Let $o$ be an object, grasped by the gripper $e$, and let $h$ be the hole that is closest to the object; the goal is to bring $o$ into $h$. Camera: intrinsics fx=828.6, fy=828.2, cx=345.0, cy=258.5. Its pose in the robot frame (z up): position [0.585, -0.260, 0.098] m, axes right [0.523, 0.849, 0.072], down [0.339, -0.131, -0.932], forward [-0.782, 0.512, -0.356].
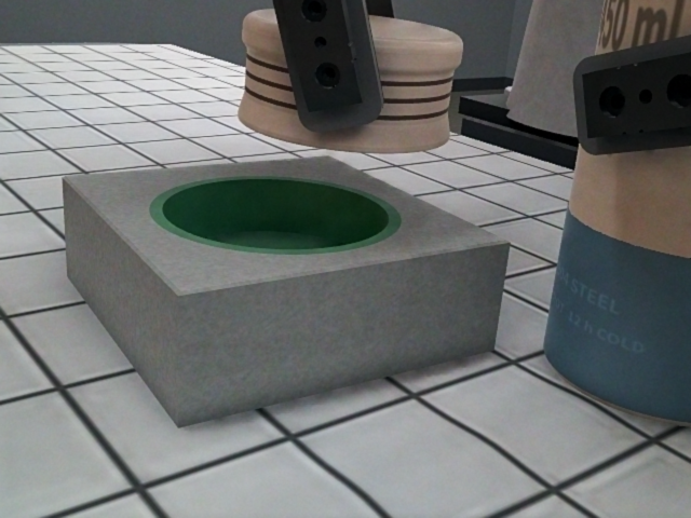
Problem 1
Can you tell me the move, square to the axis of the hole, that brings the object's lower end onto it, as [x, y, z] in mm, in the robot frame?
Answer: [5.0, -24.5, 0.0]

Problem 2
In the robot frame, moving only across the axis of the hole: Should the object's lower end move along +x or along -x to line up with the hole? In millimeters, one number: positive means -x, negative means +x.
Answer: -5.0

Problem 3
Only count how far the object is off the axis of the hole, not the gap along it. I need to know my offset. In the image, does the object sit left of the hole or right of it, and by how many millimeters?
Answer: Right of it, 18.6 mm

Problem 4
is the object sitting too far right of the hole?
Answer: yes

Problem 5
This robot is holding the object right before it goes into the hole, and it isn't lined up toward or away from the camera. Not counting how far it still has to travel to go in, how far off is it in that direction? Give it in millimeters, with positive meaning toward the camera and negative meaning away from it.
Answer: -16.7 mm

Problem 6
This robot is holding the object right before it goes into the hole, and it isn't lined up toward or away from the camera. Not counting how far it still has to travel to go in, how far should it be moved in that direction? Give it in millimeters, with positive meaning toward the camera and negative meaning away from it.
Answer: +16.7 mm

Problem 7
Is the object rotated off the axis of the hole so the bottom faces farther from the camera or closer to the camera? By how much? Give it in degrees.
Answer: farther, 1°

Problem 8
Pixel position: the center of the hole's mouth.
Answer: (277, 209)

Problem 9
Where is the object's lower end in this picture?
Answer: (343, 125)

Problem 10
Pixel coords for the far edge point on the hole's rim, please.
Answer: (282, 179)

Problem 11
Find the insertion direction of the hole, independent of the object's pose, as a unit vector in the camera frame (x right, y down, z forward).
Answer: [-0.07, 0.93, 0.36]

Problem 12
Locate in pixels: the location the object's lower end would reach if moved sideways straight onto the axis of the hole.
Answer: (280, 133)

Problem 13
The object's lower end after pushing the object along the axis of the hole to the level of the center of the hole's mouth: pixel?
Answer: (338, 197)
